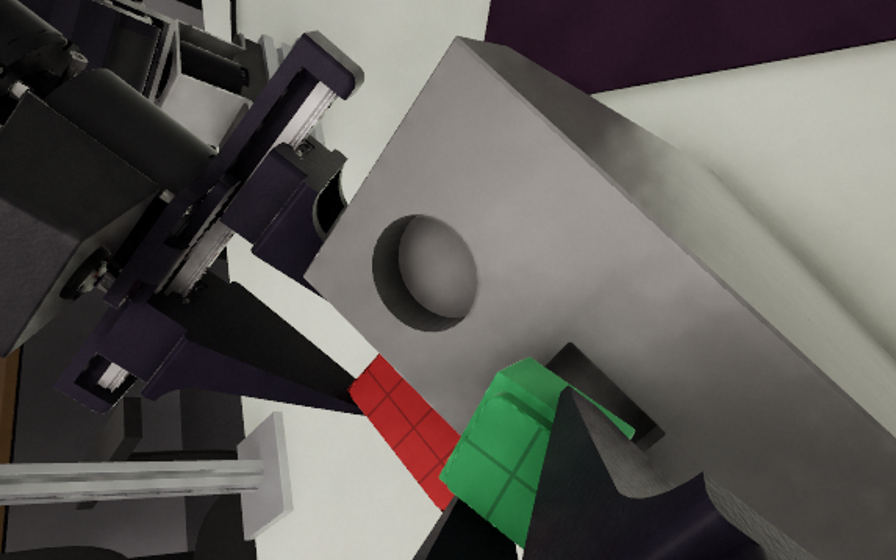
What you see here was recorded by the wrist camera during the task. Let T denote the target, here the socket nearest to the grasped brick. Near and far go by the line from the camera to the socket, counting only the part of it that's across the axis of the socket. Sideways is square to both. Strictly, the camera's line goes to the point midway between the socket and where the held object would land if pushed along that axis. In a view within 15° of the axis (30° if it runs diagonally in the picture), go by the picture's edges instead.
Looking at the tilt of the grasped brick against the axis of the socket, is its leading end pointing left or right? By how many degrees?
6 degrees right
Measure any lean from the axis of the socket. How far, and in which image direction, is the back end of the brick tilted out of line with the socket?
6° to the left
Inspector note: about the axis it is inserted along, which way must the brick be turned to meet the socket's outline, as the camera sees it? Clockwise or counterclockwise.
clockwise
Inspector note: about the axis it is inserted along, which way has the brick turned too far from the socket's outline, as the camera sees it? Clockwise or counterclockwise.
counterclockwise
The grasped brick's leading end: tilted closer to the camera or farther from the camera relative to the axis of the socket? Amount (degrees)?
8 degrees farther
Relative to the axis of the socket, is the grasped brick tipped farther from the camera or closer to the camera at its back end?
closer
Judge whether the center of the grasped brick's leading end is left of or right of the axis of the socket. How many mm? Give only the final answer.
3.0 mm left
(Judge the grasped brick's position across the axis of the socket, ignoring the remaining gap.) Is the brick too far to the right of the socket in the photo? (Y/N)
N
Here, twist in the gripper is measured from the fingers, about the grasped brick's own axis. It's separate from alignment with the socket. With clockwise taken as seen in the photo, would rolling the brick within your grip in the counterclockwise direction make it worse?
Yes
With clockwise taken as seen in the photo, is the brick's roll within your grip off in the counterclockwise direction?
Yes
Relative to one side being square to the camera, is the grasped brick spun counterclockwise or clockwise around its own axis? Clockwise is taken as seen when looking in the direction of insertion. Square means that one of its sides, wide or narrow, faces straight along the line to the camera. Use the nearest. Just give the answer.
counterclockwise
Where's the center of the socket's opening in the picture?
(575, 425)
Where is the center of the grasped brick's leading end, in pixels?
(549, 442)
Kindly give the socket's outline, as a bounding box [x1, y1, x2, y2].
[494, 340, 666, 503]
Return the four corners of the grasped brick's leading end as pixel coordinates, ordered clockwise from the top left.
(528, 355), (636, 430), (571, 529), (472, 453)
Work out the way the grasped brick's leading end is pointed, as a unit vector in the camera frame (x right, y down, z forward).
[0.41, -0.09, 0.91]
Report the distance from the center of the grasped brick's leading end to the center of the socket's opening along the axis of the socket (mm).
14.2
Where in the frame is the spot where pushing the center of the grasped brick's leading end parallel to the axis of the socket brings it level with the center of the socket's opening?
(566, 418)
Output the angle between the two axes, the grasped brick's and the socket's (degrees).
10
